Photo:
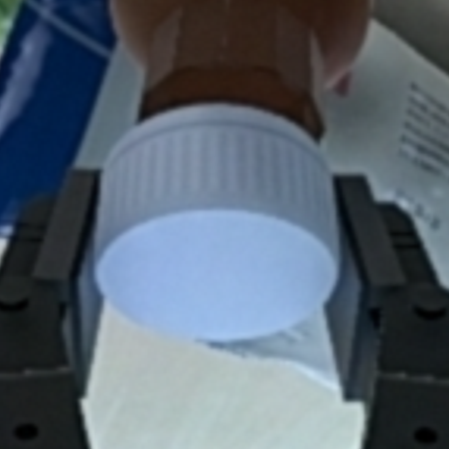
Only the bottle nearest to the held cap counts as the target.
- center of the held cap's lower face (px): (216, 180)
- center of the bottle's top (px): (229, 130)
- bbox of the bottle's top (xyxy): [136, 60, 324, 190]
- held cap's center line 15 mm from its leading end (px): (216, 252)
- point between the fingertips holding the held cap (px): (215, 234)
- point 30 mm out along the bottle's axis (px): (216, 273)
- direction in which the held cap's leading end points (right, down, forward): [0.00, -0.62, 0.78]
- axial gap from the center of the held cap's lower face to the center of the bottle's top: 8.9 mm
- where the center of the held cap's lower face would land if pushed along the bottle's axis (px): (220, 142)
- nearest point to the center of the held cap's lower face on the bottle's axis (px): (226, 168)
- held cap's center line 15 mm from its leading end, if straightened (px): (209, 252)
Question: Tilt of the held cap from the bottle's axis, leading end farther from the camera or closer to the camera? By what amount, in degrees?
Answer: 0.4 degrees farther
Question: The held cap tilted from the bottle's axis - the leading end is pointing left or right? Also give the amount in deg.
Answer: 4.3 degrees left
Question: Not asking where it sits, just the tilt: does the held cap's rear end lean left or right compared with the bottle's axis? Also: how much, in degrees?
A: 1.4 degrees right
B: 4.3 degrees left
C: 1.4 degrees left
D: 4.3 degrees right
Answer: D
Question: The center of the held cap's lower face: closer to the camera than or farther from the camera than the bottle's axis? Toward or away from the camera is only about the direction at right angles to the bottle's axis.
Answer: farther
